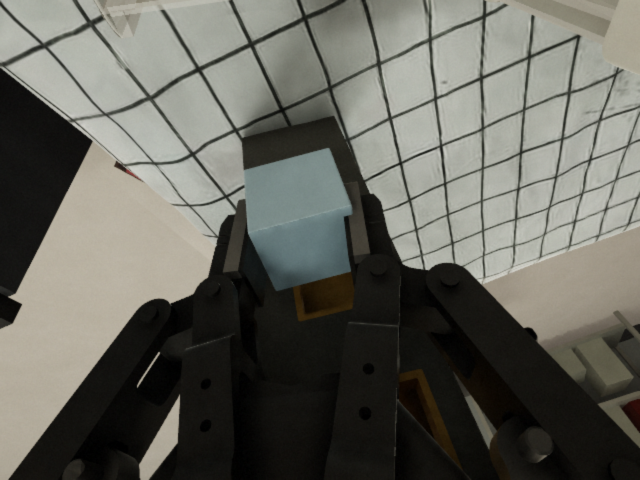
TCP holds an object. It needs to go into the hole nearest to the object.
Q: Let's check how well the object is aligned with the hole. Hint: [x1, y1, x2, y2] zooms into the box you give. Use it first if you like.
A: [220, 130, 460, 370]
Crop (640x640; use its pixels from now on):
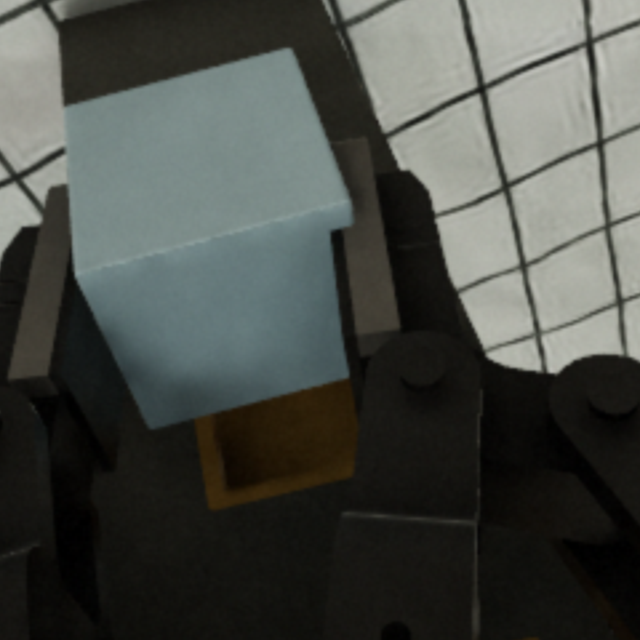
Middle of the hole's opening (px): x=308, y=378
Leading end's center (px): x=242, y=314
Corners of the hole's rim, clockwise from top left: x=193, y=326, x=380, y=282, x=441, y=439, x=223, y=492
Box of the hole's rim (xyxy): [193, 282, 441, 492]
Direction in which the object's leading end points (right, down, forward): [0.17, 0.65, 0.74]
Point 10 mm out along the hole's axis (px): x=302, y=344
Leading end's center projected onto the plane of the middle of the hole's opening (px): x=263, y=399
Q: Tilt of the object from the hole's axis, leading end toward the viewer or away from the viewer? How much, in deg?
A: Away, 1 degree
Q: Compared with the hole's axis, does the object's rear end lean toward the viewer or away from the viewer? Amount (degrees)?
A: Toward, 1 degree
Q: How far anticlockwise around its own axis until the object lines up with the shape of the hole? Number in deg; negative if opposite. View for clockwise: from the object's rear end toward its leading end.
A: 0
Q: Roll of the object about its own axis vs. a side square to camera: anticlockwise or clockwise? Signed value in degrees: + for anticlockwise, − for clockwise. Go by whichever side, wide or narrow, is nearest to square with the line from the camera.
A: -3
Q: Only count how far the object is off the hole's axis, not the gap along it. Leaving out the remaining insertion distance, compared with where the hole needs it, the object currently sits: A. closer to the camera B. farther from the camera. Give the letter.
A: A
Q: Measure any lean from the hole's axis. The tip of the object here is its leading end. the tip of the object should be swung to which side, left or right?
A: left
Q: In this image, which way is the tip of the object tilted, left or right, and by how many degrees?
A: Right, 2 degrees
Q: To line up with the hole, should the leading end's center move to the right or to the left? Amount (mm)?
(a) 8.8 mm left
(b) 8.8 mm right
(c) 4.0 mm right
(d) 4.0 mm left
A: b
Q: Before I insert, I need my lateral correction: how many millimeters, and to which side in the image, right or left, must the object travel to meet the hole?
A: 8.8 mm, right
